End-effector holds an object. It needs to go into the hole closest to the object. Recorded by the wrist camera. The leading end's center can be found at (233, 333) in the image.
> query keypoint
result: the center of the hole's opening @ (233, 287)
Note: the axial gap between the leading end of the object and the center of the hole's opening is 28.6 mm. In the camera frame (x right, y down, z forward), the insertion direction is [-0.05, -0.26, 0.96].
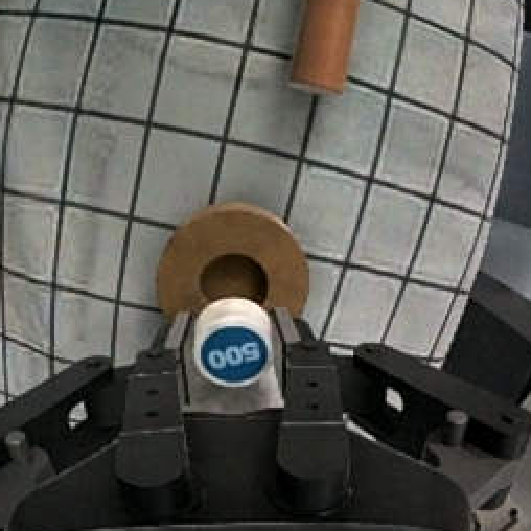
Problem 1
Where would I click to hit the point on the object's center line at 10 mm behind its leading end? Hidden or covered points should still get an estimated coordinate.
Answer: (233, 345)
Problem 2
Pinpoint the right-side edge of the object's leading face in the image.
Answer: (271, 330)
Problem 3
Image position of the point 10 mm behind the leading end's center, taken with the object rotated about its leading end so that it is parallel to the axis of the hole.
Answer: (234, 345)
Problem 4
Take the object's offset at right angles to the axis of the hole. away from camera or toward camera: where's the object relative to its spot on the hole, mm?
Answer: away from camera, 8.4 mm
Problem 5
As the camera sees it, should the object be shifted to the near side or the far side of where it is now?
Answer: the near side
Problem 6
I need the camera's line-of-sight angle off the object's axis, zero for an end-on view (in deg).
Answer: 29
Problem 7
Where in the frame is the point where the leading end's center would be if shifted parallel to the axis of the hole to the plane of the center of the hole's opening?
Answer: (231, 303)
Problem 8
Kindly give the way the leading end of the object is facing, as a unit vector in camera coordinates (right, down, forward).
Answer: [-0.04, -0.27, 0.96]
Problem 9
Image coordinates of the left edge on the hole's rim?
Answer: (197, 289)
